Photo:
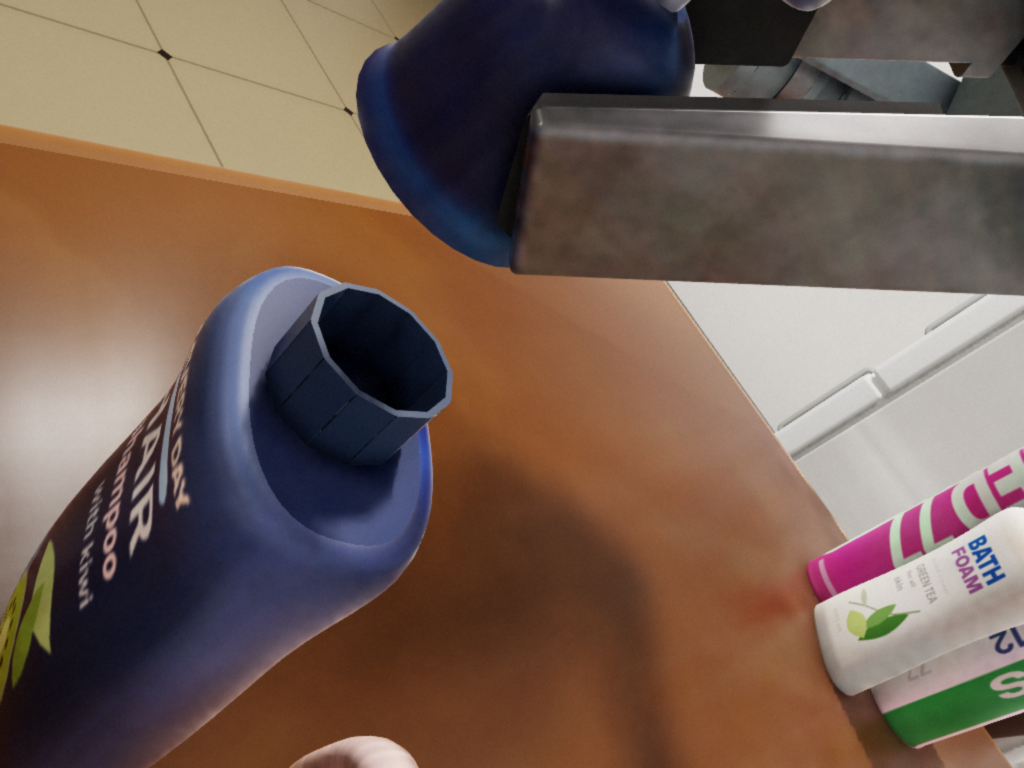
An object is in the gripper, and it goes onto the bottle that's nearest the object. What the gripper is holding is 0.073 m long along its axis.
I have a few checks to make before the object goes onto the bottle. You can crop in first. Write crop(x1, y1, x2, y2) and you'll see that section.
crop(280, 0, 860, 580)
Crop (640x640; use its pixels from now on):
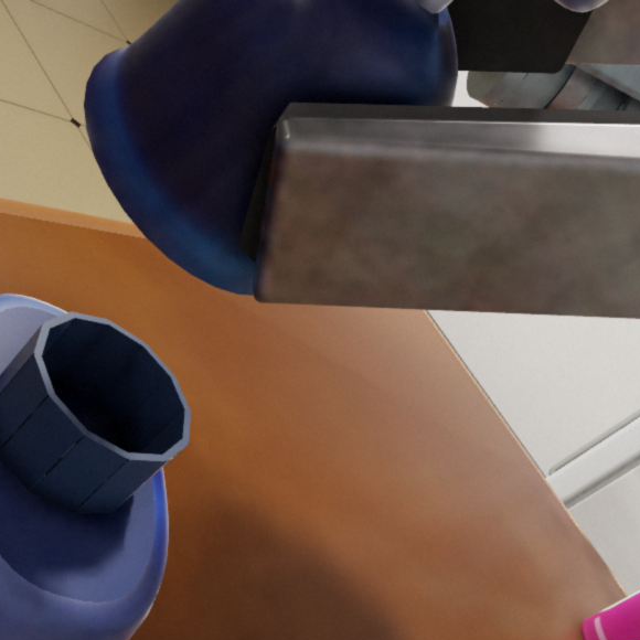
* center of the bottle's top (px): (117, 384)
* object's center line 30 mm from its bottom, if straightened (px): (349, 1)
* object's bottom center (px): (207, 169)
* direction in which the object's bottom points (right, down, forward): [-0.66, 0.36, 0.66]
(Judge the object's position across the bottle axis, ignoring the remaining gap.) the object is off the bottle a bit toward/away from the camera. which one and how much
away, 2 mm
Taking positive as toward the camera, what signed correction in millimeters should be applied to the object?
+2 mm
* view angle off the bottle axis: 55°
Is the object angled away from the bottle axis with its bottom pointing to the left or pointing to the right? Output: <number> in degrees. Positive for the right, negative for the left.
-7
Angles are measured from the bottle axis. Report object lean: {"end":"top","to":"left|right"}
{"end":"top","to":"right"}
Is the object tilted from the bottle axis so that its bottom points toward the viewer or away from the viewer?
away
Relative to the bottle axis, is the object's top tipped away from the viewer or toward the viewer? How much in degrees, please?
toward, 14°
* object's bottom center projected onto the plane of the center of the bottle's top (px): (69, 331)
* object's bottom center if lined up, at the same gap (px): (262, 230)
